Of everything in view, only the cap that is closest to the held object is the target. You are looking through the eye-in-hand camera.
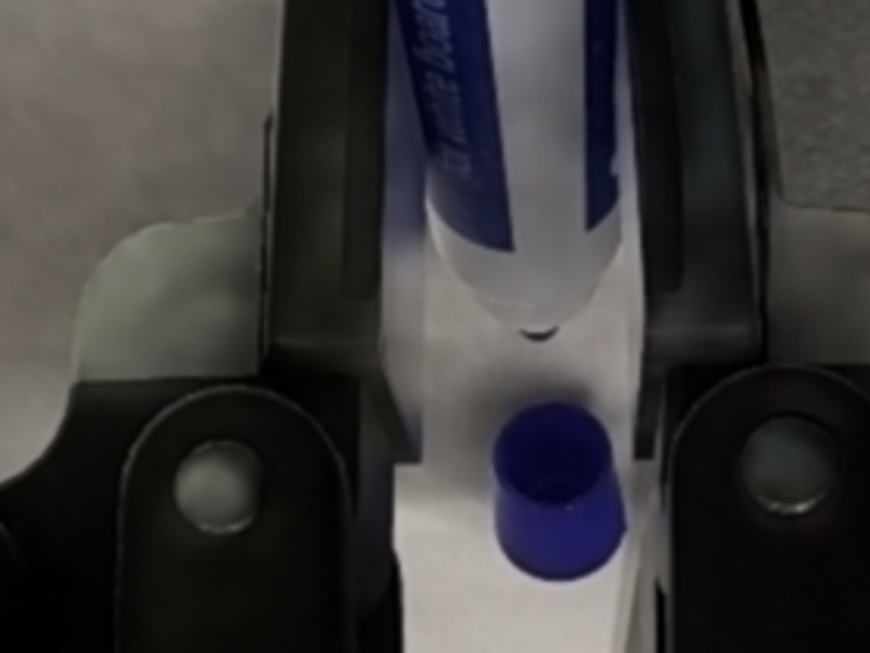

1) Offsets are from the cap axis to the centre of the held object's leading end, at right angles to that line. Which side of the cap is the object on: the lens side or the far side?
the lens side
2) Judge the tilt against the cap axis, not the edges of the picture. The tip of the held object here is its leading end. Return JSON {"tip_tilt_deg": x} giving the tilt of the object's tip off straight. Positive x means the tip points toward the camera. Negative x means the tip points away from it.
{"tip_tilt_deg": -6}
